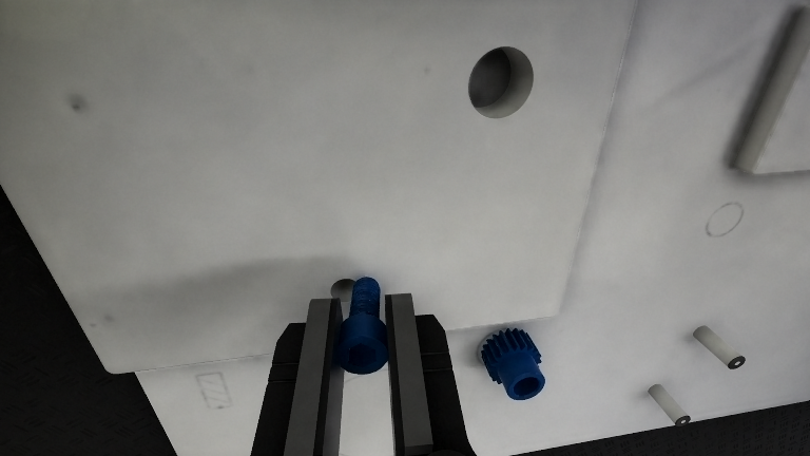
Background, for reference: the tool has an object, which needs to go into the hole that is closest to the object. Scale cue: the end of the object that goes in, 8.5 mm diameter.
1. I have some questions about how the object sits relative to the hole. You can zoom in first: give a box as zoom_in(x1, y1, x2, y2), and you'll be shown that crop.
zoom_in(300, 250, 420, 370)
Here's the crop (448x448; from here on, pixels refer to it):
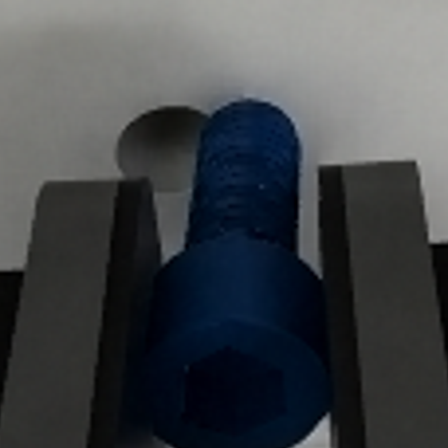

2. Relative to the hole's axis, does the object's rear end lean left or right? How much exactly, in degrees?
Left, 7°

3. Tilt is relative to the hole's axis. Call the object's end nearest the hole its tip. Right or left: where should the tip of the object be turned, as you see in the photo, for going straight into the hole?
left

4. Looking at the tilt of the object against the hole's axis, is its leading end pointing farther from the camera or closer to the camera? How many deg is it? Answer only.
Farther, 2°

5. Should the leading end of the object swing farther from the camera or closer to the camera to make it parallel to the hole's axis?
Closer

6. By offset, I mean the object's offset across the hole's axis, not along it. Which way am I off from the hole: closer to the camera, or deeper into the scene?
Closer to the camera.

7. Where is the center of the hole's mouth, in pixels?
[171, 152]

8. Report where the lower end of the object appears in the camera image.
[250, 141]

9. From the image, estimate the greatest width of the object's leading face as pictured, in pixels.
101 px

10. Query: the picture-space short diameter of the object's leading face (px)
82 px

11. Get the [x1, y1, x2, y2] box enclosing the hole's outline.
[116, 108, 226, 195]

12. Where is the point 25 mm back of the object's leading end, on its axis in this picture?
[235, 364]

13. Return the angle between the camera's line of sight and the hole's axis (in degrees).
38°

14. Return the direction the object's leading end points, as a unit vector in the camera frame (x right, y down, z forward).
[-0.05, -0.45, 0.89]

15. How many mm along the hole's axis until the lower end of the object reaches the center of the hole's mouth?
1.4 mm

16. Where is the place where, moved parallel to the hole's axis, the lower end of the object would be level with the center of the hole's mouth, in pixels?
[249, 130]

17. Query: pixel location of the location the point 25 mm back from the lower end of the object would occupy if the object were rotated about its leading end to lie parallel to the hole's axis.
[281, 371]
